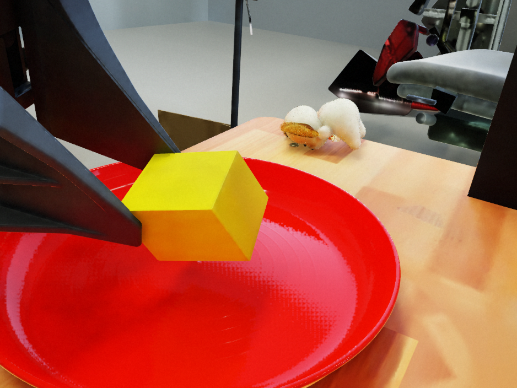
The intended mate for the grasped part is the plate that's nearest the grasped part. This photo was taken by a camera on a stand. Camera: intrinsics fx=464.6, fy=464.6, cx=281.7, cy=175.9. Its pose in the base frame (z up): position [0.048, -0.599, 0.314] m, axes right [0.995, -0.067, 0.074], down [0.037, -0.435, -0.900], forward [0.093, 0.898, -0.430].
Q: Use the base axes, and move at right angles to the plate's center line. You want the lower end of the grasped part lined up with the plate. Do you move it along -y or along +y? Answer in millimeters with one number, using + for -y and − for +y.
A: -11.4
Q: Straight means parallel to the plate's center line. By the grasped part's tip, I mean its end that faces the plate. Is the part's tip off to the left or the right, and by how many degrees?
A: The right, 13.7°
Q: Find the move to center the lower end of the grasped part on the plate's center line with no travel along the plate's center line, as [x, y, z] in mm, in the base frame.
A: [-8.6, 11.4, 0.0]
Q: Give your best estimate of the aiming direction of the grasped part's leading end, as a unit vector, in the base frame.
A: [0.23, 0.14, -0.96]
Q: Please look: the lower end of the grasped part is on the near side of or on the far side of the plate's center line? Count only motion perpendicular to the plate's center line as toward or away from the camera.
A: Near side
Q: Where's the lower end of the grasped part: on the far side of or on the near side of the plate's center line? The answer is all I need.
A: Near side
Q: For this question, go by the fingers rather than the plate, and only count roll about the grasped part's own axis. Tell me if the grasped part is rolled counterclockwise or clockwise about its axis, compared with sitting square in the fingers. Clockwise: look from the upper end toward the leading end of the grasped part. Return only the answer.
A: Counterclockwise
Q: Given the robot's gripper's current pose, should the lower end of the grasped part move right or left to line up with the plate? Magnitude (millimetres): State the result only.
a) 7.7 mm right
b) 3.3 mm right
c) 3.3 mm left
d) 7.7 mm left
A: d
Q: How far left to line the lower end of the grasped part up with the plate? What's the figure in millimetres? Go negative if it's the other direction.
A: 7.7
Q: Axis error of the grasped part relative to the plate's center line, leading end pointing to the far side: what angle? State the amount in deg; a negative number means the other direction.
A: 7.1
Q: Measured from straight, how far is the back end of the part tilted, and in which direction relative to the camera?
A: 7.1°, toward the camera
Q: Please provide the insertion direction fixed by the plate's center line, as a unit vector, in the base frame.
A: [0.00, 0.00, -1.00]
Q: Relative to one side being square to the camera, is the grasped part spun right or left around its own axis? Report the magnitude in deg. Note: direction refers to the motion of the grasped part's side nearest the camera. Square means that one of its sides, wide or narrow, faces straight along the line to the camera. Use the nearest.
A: Left, 26.3°
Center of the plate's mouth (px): (198, 233)
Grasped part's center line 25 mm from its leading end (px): (201, 180)
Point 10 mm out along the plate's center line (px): (198, 214)
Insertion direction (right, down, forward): [-0.07, 0.90, 0.43]
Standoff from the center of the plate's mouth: 10.5 mm
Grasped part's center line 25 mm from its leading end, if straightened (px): (216, 175)
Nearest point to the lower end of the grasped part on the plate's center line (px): (198, 213)
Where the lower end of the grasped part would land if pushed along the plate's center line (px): (215, 248)
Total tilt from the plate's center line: 15.4°
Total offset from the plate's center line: 14.3 mm
